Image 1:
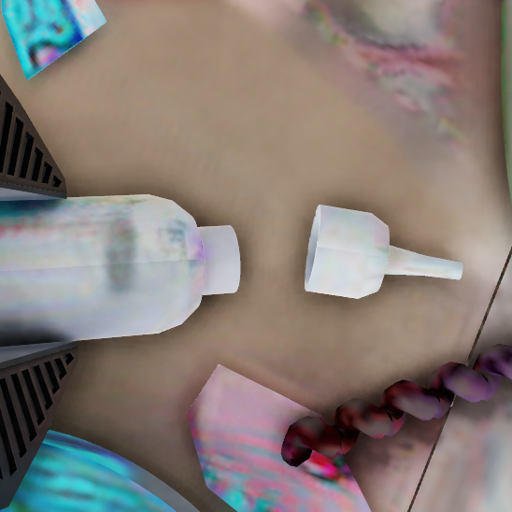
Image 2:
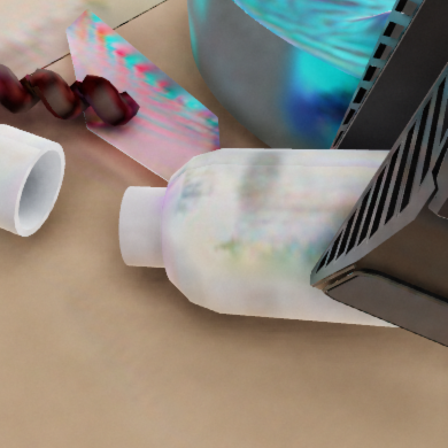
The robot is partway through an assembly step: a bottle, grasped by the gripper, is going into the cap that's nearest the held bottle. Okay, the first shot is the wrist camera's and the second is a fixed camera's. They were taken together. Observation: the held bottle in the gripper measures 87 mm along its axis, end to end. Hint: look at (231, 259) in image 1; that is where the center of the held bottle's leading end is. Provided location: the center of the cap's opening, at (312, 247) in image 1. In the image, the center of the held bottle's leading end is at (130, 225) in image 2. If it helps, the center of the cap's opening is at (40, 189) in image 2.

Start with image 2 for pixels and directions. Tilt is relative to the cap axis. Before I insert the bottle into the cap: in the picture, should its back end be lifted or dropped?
Dropped

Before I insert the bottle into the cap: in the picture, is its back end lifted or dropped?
Lifted

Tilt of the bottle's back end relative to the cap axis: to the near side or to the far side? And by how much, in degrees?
0°

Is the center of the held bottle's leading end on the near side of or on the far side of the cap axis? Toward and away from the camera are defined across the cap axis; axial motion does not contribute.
far side
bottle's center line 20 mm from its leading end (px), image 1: (143, 264)
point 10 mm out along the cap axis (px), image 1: (268, 240)
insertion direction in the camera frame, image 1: [0.98, 0.15, 0.15]
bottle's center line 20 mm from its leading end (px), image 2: (232, 230)
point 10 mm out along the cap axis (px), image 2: (84, 206)
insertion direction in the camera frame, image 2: [-0.85, -0.29, 0.45]
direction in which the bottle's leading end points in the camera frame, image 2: [-0.92, 0.01, 0.40]
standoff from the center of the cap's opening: 17.5 mm
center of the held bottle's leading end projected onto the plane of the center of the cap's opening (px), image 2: (53, 196)
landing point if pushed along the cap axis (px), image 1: (306, 270)
